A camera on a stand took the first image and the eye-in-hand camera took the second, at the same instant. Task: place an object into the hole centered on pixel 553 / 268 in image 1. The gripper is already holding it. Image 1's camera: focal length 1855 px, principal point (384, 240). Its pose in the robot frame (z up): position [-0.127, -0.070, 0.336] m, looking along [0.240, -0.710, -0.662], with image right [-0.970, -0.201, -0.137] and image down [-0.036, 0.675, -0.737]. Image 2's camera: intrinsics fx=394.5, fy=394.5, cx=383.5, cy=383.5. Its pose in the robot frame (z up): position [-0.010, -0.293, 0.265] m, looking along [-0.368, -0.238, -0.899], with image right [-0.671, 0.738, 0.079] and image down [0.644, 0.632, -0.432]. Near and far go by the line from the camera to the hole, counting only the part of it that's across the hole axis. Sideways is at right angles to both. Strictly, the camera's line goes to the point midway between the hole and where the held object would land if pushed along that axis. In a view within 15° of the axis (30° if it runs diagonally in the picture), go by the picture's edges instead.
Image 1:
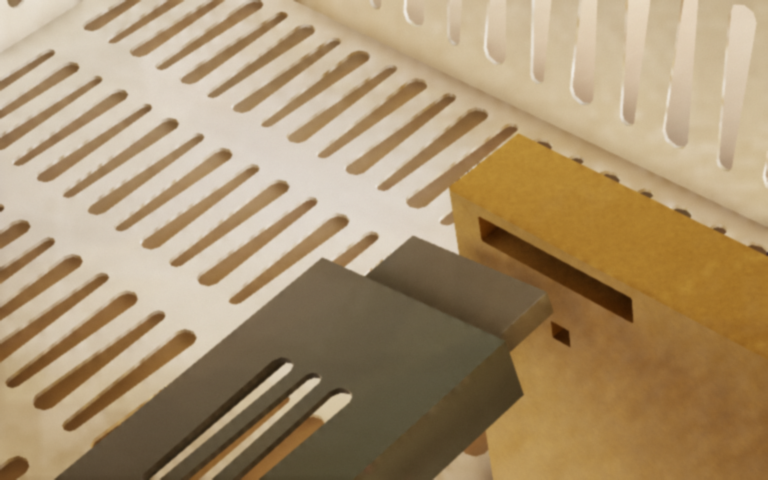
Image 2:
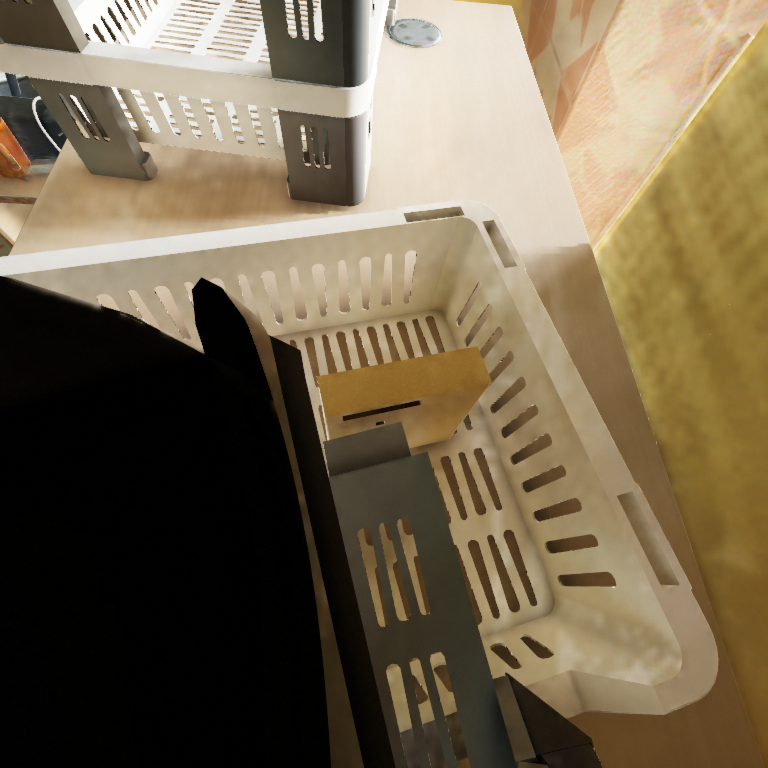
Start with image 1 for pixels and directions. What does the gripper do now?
Tilt the object's rear end 3 degrees toward the camera, pivoting on its leading end. Roll it 9 degrees clockwise, as seen from its rear end. Move the object 8.5 mm down in the image and 8.5 mm toward the camera. Then slide it straight in.
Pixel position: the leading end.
(480, 273)
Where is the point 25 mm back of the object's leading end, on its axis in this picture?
(393, 349)
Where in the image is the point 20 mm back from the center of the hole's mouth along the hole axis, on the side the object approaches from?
(484, 326)
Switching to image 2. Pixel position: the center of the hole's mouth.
(383, 410)
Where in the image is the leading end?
(363, 432)
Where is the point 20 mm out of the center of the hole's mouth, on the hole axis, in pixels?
(393, 449)
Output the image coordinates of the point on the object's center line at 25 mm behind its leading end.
(375, 485)
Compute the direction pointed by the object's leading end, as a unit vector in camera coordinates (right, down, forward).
[-0.24, -0.91, 0.35]
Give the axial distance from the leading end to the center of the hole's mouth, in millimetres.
8.5 mm
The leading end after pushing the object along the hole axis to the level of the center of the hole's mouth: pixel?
(359, 416)
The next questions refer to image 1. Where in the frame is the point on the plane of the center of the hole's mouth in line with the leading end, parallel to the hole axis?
(509, 249)
